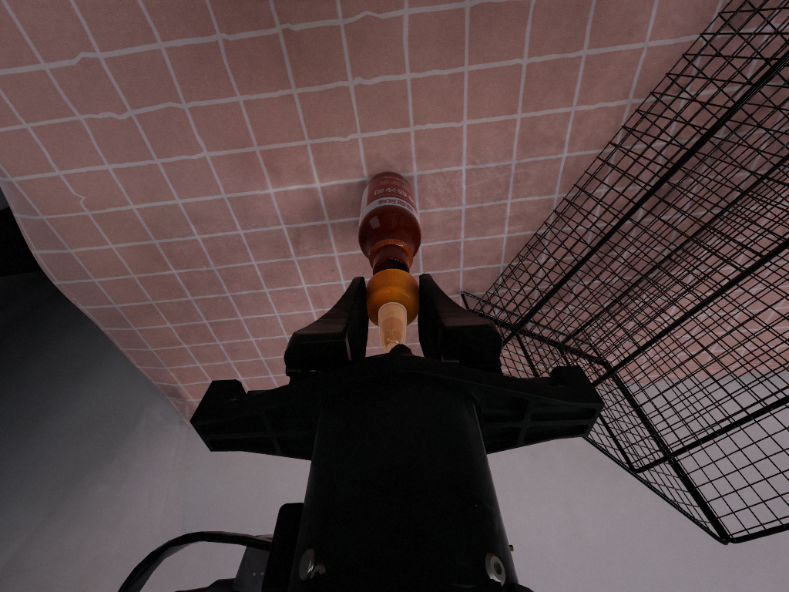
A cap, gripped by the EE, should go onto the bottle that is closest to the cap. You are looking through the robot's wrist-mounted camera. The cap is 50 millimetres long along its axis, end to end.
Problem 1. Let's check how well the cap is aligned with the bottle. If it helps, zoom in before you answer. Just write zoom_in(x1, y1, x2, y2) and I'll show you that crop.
zoom_in(310, 220, 460, 370)
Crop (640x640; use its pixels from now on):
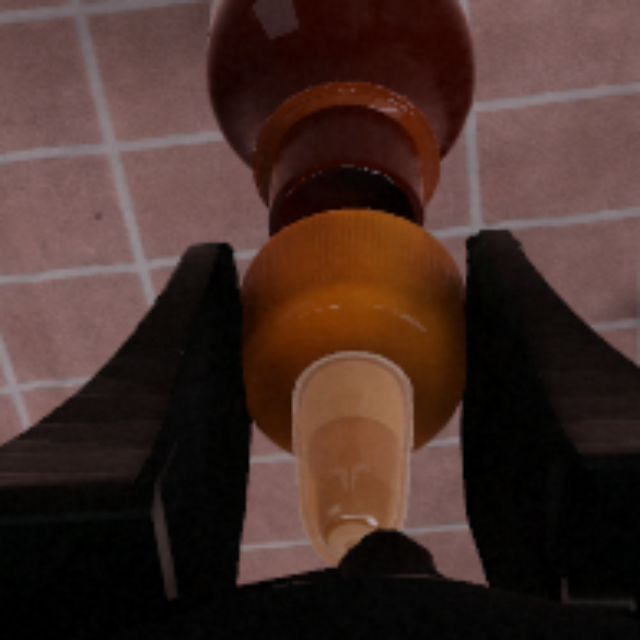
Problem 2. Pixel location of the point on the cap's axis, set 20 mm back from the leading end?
(355,391)
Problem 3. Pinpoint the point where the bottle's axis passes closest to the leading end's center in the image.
(350,320)
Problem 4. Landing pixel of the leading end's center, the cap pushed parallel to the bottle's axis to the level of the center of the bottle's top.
(348,211)
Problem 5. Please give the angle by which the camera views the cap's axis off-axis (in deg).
34
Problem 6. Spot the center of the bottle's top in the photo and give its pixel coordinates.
(346,226)
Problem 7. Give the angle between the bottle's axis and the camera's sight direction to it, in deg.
33
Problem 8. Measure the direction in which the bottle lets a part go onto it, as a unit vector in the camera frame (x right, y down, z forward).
[-0.03, -0.61, 0.79]
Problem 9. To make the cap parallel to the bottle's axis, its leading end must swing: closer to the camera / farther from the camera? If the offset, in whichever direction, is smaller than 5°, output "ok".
ok
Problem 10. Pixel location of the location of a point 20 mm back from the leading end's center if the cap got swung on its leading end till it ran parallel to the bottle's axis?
(355,396)
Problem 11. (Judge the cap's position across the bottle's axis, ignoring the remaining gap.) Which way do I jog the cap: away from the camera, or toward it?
away
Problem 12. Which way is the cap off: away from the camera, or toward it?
toward
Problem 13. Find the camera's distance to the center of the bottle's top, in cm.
21.7 cm
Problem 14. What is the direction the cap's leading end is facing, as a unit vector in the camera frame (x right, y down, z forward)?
[-0.03, -0.57, 0.82]
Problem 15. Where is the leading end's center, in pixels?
(352,305)
